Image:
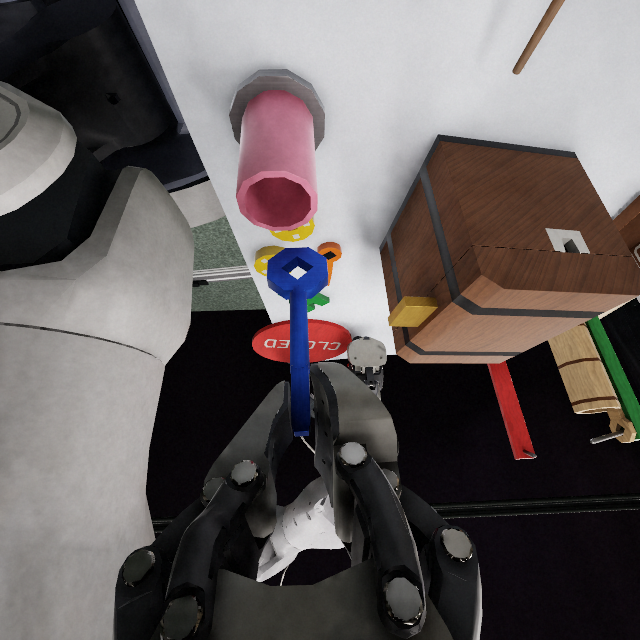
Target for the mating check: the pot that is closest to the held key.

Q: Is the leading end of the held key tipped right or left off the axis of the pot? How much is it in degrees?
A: Right, 0.4°
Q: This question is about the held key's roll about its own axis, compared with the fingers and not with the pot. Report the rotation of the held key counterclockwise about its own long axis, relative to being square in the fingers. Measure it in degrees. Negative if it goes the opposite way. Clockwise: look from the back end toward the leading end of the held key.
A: -1.0
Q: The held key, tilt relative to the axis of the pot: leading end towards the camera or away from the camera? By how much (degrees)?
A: Away, 11.0°
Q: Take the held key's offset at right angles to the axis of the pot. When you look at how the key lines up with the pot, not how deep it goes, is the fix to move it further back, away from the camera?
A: No
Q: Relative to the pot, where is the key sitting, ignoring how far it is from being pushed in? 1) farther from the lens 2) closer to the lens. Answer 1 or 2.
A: 1
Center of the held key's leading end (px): [297, 252]
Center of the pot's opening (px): [277, 204]
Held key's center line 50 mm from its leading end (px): [298, 318]
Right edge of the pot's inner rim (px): [311, 204]
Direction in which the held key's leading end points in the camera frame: [-0.06, -0.80, 0.60]
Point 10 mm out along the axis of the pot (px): [277, 217]
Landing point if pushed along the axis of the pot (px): [296, 225]
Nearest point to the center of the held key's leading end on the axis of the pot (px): [277, 232]
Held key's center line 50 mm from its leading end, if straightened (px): [299, 327]
